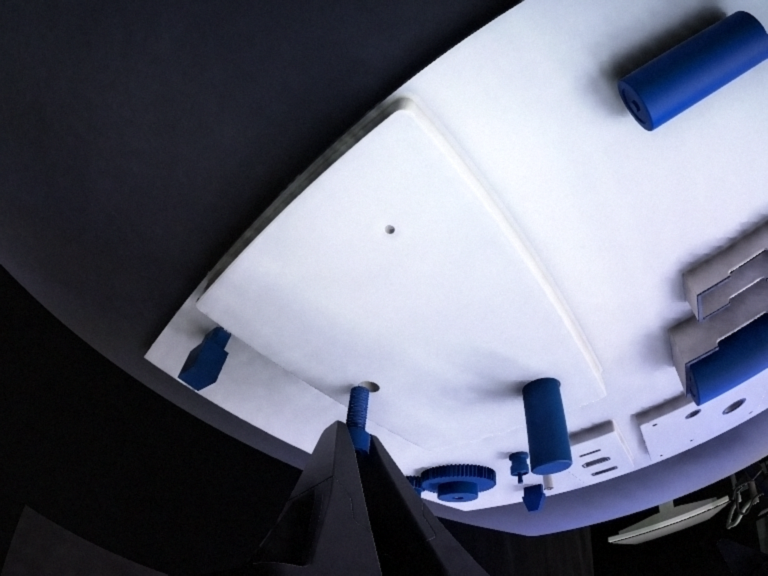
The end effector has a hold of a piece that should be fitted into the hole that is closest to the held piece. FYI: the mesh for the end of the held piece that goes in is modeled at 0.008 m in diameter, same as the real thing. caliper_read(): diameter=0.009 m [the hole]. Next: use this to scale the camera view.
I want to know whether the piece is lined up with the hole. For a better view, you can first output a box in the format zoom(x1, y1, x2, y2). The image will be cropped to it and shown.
zoom(300, 350, 400, 450)
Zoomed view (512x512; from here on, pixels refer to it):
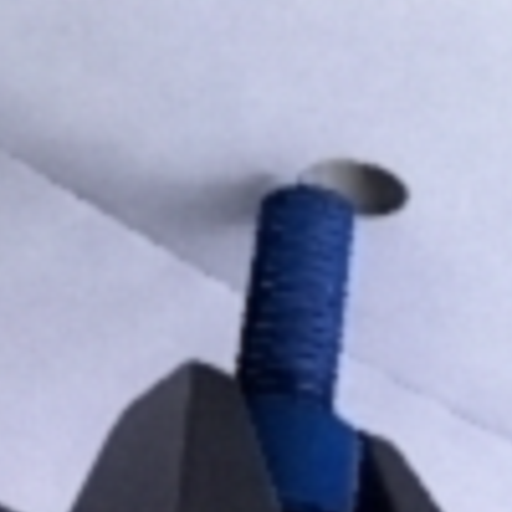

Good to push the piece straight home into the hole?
Not yet. Tilt the piece's rear end 2 degrees to the left, pivoting on its leading end. Move the piece 0.34 cm to the right and 0.31 cm toward the viewer. Then slide it straight in.

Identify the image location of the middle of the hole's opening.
(352, 190)

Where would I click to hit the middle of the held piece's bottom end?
(307, 209)

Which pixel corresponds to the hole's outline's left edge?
(297, 181)

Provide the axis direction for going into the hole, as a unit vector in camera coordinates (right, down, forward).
[0.11, -0.68, 0.73]

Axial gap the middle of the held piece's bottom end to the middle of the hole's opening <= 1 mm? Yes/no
yes

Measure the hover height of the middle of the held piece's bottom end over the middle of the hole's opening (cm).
0.07 cm

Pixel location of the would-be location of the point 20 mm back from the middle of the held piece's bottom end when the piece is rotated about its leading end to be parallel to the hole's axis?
(270, 425)

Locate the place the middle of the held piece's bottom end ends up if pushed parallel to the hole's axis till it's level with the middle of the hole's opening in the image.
(309, 202)

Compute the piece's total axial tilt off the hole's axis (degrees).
2 degrees
